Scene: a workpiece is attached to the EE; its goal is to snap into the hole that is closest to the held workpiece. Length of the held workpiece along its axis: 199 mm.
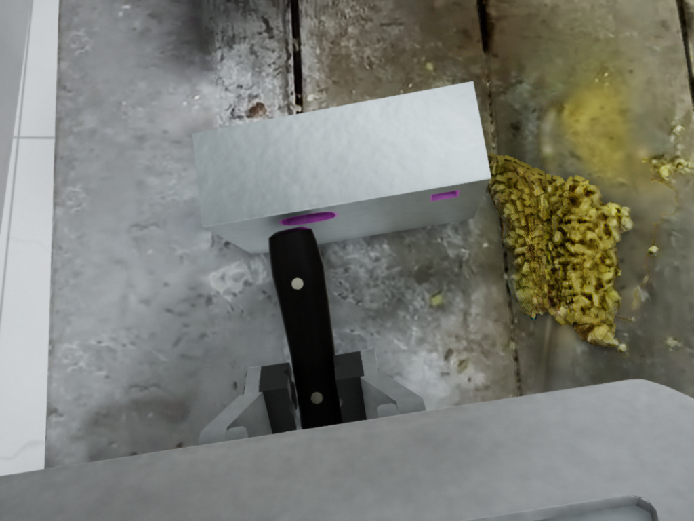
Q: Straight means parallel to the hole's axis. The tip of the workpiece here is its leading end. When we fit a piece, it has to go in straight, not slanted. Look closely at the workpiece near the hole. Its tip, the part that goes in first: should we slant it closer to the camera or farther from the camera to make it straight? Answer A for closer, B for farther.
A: B
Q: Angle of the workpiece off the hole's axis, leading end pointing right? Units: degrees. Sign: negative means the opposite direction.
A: -1.0
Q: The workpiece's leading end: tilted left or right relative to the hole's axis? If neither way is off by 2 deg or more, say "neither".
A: neither
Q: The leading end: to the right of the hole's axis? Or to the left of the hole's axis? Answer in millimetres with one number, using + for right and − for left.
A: -6.4
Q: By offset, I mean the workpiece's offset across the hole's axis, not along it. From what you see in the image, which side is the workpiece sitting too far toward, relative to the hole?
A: The left
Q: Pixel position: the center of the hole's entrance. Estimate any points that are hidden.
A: (308, 218)
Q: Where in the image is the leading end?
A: (291, 228)
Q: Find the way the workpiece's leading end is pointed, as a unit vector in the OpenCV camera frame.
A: [-0.15, -0.99, -0.02]
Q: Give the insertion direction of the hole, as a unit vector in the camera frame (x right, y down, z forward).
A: [-0.14, -0.98, 0.16]
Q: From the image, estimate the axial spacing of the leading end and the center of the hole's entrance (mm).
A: 2.5 mm
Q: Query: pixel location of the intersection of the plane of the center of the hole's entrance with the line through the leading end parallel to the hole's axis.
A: (290, 221)
